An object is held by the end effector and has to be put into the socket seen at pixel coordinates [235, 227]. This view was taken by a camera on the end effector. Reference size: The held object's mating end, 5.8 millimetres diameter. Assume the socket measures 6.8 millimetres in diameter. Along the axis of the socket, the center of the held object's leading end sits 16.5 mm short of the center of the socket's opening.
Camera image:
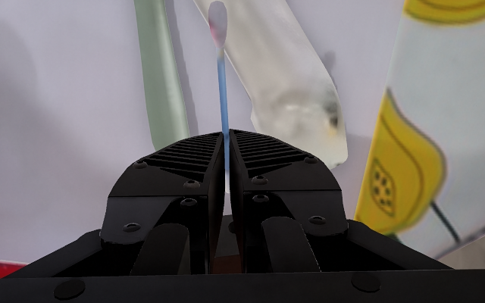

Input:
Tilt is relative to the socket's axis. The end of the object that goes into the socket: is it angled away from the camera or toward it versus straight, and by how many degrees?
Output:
Toward the camera, 5°
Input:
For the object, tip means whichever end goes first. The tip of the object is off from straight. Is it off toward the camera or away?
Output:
toward
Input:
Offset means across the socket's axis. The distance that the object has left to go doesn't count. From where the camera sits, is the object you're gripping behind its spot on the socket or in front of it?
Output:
Behind
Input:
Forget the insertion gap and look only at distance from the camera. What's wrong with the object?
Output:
Too far from the camera.
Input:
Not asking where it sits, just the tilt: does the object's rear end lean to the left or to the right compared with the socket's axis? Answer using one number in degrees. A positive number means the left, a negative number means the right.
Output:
-6
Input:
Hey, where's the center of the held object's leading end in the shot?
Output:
(229, 191)
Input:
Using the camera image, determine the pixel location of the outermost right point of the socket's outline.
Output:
(243, 225)
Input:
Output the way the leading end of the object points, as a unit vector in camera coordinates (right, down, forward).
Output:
[0.03, 0.75, 0.66]
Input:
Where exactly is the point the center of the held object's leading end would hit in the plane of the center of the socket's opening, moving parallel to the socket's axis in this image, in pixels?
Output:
(234, 212)
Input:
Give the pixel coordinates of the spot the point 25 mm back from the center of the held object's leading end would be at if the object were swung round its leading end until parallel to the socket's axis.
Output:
(220, 151)
